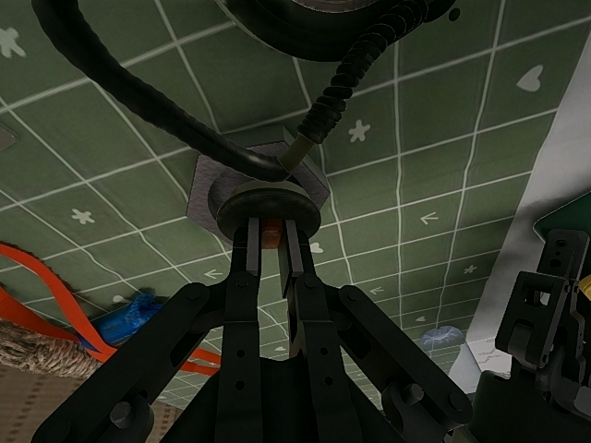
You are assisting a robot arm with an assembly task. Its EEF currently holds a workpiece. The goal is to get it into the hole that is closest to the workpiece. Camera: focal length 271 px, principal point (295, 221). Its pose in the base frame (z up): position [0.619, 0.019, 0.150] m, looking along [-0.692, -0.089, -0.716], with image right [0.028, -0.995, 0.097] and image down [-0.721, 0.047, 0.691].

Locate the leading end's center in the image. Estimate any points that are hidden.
(269, 205)
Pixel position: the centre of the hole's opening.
(257, 204)
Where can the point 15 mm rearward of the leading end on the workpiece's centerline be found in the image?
(269, 227)
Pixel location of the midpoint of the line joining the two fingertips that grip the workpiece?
(270, 239)
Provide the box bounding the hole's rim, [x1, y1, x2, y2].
[207, 162, 305, 237]
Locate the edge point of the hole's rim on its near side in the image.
(256, 162)
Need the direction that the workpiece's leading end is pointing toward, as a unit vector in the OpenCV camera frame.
[-0.06, -0.84, 0.55]
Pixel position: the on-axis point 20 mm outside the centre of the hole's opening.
(257, 227)
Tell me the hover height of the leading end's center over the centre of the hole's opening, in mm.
6.8 mm
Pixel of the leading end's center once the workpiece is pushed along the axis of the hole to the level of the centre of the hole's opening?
(269, 198)
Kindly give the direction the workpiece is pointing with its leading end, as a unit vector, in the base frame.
[0.22, -0.03, -0.97]
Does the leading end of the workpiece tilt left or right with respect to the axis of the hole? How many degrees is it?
Right, 1 degree
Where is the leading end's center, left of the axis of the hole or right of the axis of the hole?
Right
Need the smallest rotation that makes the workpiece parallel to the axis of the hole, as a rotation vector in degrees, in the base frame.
[2, 13, 0]
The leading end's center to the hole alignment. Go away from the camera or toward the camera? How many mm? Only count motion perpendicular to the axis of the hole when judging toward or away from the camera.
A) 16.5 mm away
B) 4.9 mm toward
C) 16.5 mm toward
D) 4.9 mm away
D
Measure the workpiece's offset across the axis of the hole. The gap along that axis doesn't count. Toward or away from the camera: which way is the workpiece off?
Toward the camera
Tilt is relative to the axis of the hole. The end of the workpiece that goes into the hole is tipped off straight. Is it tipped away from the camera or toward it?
toward
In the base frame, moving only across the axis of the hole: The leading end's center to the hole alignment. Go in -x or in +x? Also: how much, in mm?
-x, 4.6 mm
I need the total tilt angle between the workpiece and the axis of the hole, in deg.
13 degrees
